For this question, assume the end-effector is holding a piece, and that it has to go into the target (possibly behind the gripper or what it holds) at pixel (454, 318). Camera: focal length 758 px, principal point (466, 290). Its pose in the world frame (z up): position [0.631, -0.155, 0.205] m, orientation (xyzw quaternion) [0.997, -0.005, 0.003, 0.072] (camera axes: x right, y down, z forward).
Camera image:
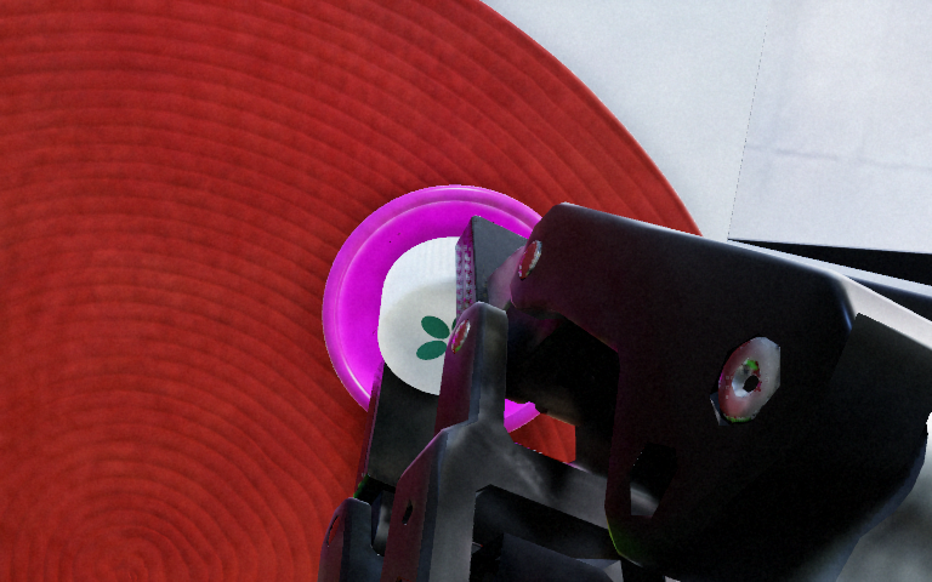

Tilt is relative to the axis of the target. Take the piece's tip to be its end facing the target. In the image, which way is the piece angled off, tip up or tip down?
Tip up
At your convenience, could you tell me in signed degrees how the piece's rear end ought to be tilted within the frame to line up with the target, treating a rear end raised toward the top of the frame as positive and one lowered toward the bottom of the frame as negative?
+24°
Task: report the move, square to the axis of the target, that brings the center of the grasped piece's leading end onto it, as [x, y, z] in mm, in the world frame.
[0.3, -6.3, 0.0]
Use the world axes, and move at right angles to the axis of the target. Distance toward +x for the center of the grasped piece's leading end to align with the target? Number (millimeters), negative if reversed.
+0.3
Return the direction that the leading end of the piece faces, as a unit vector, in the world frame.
[-0.01, 0.41, -0.91]
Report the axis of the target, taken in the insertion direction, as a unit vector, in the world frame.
[0.00, 0.00, -1.00]
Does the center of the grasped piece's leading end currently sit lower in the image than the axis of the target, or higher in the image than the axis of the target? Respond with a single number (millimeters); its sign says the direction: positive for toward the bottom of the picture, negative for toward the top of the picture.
-6.3
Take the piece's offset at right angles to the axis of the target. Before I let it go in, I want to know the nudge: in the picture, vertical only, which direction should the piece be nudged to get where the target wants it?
Down
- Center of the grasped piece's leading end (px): (452, 296)
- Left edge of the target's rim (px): (334, 318)
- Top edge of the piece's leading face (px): (452, 234)
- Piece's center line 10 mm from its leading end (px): (452, 323)
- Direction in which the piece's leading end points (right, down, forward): [-0.02, -0.54, 0.84]
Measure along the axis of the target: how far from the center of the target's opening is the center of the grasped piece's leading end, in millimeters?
Can't tell exactly when looking along the axis: roughly 0 to 12 mm. A look from the side would settle it.
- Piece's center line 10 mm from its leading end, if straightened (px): (452, 304)
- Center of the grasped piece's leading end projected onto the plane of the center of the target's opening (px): (453, 290)
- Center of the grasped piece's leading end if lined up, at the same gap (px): (454, 325)
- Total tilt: 24 degrees
